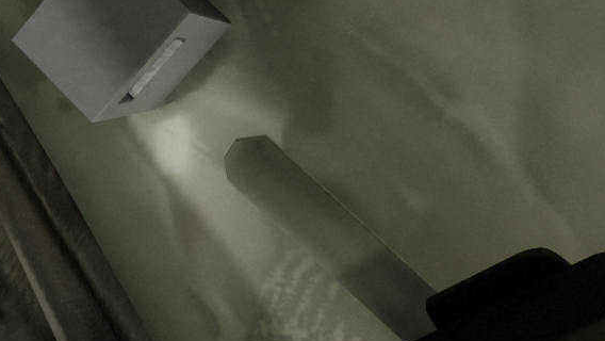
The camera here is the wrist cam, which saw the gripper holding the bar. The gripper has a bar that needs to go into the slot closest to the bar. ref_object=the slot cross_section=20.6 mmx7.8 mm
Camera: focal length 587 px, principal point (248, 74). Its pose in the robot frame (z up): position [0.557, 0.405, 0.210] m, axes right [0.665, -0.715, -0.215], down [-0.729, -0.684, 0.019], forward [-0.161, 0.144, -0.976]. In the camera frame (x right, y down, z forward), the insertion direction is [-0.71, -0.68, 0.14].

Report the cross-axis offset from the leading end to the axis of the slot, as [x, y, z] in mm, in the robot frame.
[0.2, 0.0, 3.1]
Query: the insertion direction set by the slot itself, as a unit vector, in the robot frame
[0.00, 1.00, 0.00]
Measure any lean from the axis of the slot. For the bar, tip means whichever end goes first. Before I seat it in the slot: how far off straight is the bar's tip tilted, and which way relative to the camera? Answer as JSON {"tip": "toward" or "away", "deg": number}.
{"tip": "toward", "deg": 8.1}
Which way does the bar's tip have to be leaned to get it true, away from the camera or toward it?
Away
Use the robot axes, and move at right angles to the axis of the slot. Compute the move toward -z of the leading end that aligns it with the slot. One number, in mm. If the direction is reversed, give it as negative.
-3.1
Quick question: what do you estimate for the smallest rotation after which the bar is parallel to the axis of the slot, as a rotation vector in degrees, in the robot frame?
[-8, 0, 0]
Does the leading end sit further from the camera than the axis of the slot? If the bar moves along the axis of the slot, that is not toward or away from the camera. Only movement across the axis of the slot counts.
Yes
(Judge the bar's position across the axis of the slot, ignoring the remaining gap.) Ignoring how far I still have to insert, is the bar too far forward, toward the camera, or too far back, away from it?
It's too far back.
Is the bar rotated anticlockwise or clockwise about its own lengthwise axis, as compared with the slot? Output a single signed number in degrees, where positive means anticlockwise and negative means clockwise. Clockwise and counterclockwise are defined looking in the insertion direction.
4.5
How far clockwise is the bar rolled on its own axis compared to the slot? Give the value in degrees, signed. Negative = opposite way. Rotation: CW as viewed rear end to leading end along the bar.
-4.5
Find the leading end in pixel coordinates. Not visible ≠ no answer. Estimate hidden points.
(231, 144)
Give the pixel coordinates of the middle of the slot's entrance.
(152, 70)
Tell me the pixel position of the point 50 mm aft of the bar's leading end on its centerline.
(380, 282)
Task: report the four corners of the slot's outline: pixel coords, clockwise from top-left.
(174, 39), (184, 40), (132, 99), (119, 101)
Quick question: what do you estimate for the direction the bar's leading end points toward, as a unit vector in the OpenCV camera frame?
[-0.73, -0.68, 0.00]
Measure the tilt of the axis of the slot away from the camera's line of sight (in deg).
74.9 degrees
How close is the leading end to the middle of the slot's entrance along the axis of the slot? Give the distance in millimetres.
26.4 mm
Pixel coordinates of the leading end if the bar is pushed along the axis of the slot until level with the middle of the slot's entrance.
(156, 71)
